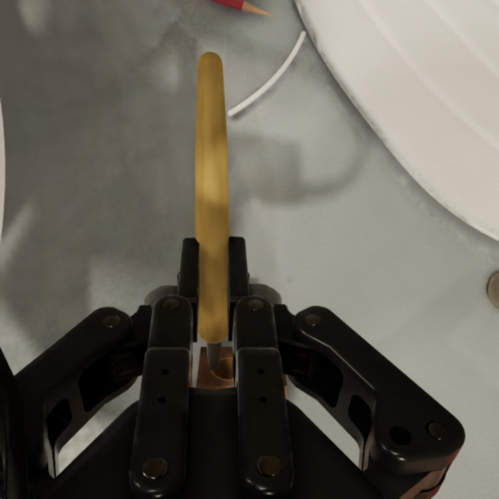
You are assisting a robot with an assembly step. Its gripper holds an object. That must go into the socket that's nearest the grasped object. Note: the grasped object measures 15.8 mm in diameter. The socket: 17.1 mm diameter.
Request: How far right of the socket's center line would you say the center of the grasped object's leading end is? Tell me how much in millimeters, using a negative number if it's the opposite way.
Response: -7.6

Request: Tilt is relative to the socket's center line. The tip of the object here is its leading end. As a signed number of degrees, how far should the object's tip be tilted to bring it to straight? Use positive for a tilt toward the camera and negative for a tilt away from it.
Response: +5°

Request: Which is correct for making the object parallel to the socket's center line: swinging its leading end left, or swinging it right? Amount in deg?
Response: 0°

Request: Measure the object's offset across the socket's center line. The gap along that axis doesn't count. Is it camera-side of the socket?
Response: Yes.
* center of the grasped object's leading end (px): (214, 368)
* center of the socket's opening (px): (231, 368)
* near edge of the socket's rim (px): (231, 379)
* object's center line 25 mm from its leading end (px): (213, 321)
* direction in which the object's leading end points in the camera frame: [-0.02, 0.90, 0.43]
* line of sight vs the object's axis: 52°
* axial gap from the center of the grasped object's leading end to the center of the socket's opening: 1.2 mm
